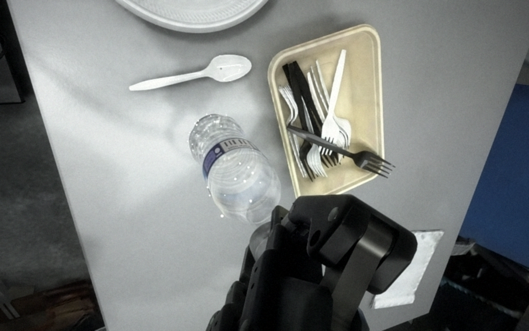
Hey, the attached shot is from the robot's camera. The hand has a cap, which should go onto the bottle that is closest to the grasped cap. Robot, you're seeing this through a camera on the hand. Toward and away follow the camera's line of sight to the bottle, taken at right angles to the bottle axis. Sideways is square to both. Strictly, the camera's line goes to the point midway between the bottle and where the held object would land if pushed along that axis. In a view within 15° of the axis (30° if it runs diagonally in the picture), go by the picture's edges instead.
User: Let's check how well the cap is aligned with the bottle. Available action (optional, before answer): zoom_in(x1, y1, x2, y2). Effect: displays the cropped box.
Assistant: zoom_in(220, 180, 320, 280)
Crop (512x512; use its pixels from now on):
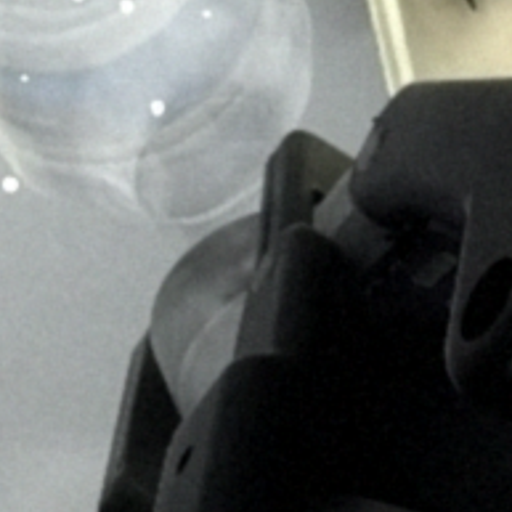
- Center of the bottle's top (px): (235, 199)
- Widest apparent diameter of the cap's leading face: 231 px
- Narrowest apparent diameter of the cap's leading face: 160 px
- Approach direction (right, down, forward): [-0.34, -0.40, 0.85]
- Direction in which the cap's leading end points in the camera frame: [-0.33, -0.46, 0.82]
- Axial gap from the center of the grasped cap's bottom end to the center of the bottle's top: 23 mm
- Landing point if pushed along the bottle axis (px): (198, 198)
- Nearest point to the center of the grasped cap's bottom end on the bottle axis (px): (296, 297)

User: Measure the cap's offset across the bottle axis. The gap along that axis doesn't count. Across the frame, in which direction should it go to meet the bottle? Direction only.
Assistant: right

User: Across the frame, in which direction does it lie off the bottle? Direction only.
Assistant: left

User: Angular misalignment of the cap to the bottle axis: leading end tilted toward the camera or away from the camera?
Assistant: Toward

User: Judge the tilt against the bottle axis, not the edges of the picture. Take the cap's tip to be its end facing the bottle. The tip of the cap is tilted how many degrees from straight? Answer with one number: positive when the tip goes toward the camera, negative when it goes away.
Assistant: +3°

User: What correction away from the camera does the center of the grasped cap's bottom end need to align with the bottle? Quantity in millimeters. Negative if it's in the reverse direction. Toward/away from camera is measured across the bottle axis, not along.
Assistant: 4

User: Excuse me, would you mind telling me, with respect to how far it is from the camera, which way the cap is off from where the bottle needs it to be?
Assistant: Too near the camera
